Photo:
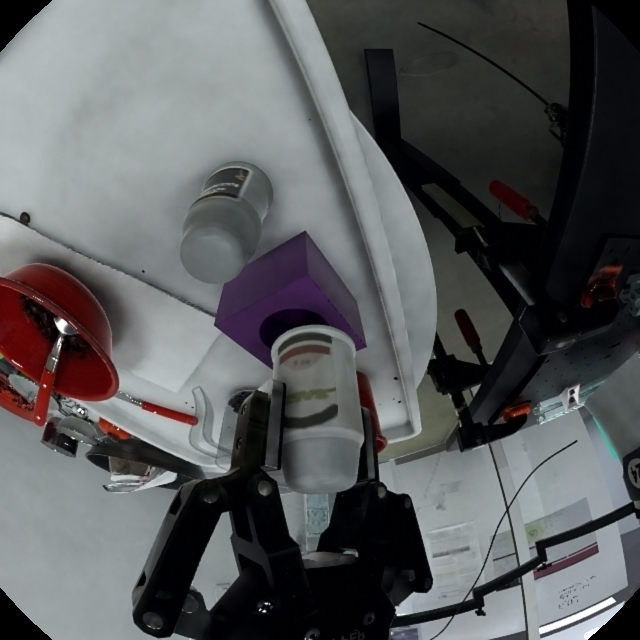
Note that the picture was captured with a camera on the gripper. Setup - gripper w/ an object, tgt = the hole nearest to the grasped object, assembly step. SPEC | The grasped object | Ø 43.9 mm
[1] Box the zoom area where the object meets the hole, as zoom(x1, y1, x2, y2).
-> zoom(100, 200, 490, 590)
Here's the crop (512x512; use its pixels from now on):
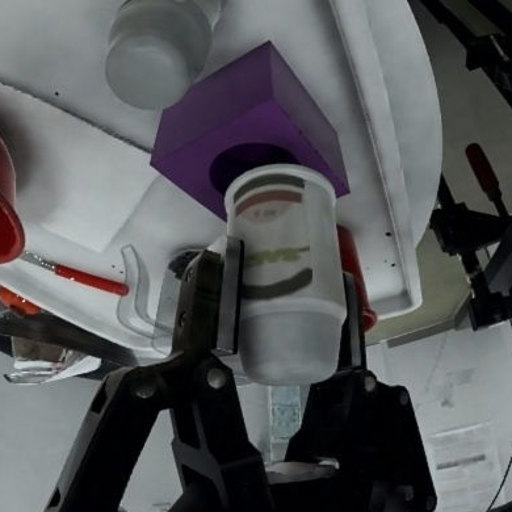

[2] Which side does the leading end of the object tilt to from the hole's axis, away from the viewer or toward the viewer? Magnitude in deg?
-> away, 1 degree

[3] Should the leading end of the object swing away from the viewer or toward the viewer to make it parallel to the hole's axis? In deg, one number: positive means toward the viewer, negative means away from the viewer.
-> 1

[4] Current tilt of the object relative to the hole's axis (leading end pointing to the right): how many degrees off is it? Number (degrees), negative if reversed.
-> 1

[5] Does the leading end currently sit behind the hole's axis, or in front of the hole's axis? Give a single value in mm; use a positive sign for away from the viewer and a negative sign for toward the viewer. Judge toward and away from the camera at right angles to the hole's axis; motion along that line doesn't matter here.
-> -17.6

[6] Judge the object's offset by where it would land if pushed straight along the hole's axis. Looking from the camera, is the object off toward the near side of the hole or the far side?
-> Near side
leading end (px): (280, 199)
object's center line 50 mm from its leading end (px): (287, 319)
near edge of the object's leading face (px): (280, 162)
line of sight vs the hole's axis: 50 degrees
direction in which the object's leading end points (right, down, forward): [-0.06, -0.72, 0.69]
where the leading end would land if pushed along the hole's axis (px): (276, 149)
